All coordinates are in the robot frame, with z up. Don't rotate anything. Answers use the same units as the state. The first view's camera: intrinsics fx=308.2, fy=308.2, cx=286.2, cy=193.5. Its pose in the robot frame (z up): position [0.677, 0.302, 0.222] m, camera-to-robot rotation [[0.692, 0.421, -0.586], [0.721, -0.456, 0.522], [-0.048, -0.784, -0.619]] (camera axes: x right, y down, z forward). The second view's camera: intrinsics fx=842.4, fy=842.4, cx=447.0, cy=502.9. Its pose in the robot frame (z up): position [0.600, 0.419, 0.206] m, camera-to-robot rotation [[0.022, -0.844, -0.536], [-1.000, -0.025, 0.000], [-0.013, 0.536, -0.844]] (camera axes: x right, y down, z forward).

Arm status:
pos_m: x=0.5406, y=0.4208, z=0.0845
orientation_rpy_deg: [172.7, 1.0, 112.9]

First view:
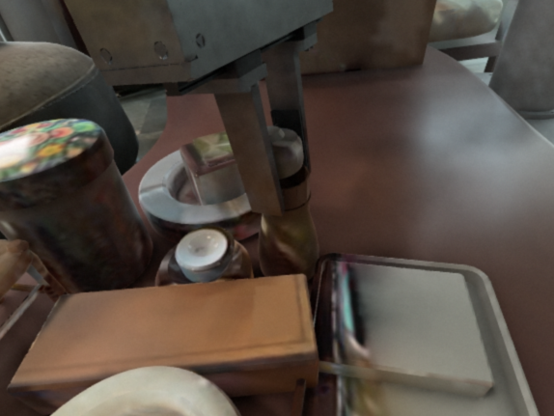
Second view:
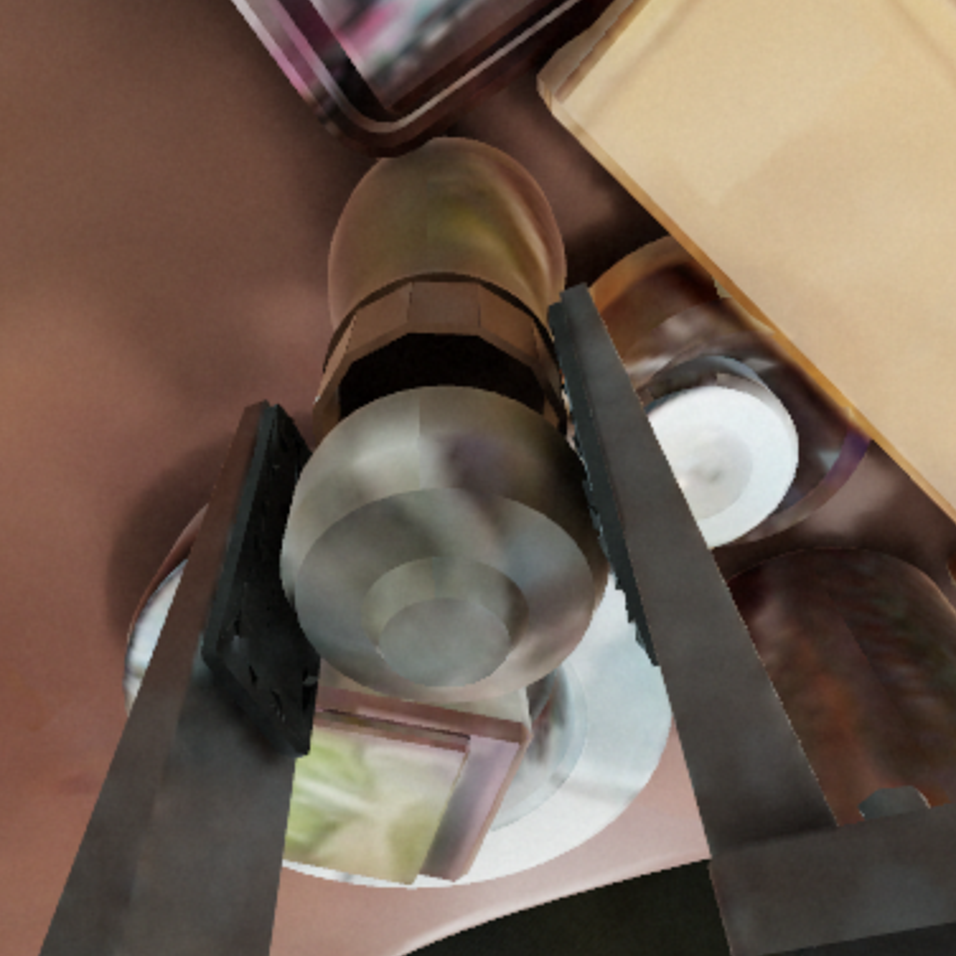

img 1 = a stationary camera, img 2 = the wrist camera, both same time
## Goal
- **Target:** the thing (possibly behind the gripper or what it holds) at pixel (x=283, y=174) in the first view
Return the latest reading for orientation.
[172.7, 1.0, 112.9]
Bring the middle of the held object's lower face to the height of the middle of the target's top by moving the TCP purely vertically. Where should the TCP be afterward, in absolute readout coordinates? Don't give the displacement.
x=0.5406, y=0.4208, z=0.0802
